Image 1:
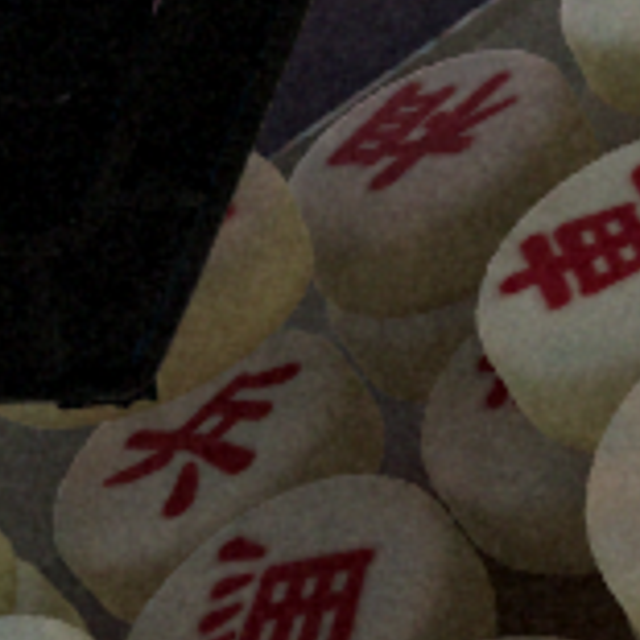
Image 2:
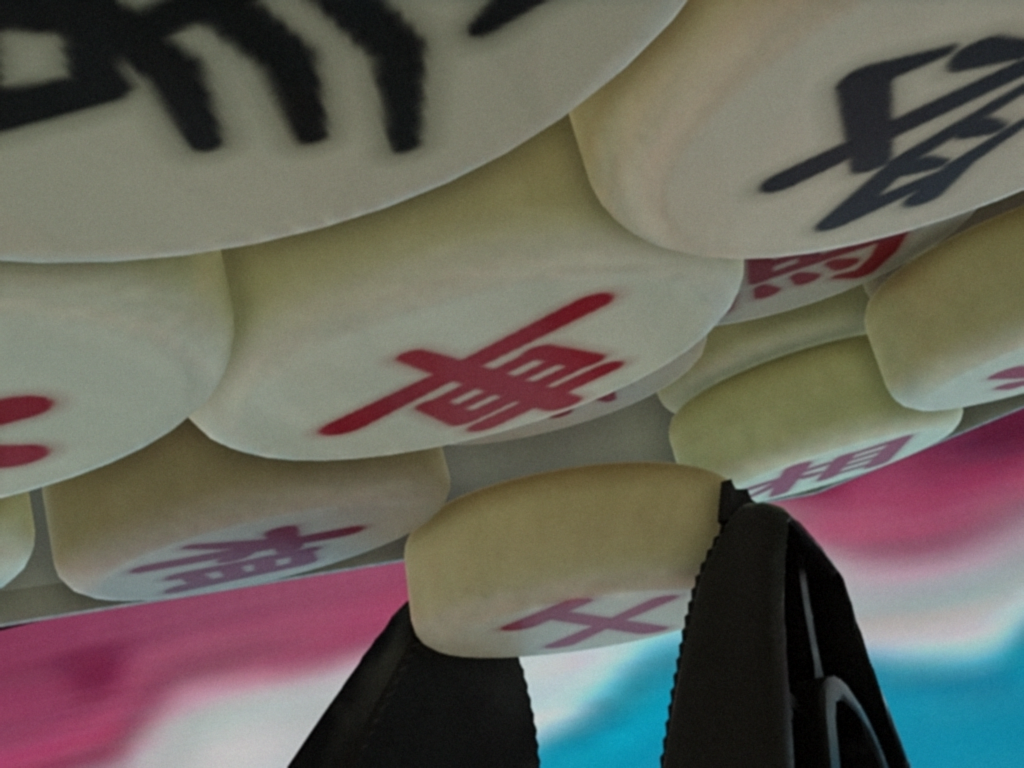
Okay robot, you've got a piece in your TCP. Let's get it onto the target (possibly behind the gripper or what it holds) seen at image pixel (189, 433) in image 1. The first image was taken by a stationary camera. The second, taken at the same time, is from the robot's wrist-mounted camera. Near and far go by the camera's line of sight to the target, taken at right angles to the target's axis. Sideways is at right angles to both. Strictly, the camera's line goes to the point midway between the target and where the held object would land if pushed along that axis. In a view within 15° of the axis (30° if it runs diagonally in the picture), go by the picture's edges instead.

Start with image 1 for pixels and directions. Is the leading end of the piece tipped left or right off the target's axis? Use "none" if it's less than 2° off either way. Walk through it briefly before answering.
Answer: Leading end at [157, 327]
10 mm back along its center line: [100, 218]
If it were straight, that would be at [80, 229]
The difference has a component of 21.6 px right
At about 14.14 px/mm, that's 21.6 / 14.14 = 1.5 mm
Its tail end leans asin(1.5 / 10) = 9° that way, so its leading end points left
Final answer: Left
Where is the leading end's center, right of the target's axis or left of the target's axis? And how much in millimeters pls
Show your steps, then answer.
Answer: Leading end at [157, 327], target at [189, 433]
Gap along the axis ≈ 9.8 mm
Pushed straight on, it lands at [226, 415]
Its miss has a component of 39.9 px right
Scale that way ≈ 13.08 px/mm
Offset = 39.9 / 13.08 = 3.1 mm
Final answer: 3.1 mm right
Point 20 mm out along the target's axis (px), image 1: [39, 247]
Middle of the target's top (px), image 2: [558, 397]
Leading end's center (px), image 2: [570, 510]
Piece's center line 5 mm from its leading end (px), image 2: [580, 572]
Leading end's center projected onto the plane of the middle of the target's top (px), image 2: [537, 394]
